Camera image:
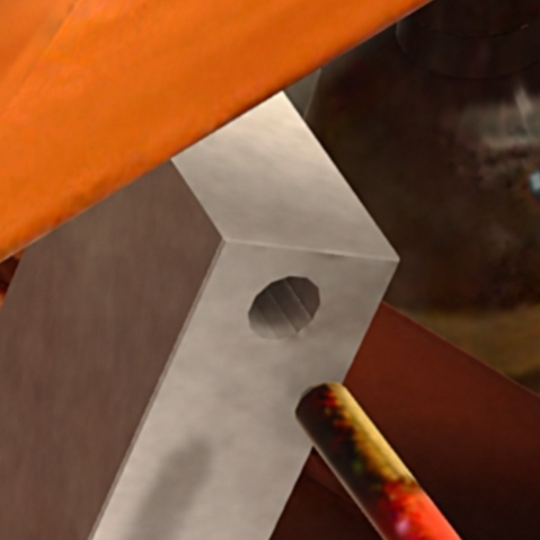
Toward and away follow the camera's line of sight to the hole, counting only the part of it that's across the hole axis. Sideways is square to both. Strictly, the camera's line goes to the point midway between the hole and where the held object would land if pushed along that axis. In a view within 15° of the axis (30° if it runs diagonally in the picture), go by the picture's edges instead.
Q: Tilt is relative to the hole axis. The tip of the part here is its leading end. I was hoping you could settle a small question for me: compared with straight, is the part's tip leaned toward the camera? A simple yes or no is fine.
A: Yes

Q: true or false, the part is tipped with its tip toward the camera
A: true

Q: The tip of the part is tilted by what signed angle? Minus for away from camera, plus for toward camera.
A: +8°

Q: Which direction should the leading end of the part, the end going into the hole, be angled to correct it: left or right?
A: right

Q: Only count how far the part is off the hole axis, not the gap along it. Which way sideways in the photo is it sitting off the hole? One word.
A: left

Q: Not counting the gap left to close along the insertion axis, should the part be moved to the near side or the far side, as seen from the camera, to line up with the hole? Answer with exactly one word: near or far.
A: near

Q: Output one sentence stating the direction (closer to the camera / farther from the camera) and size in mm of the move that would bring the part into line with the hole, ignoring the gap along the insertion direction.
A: Move it 1.9 mm closer to the camera.
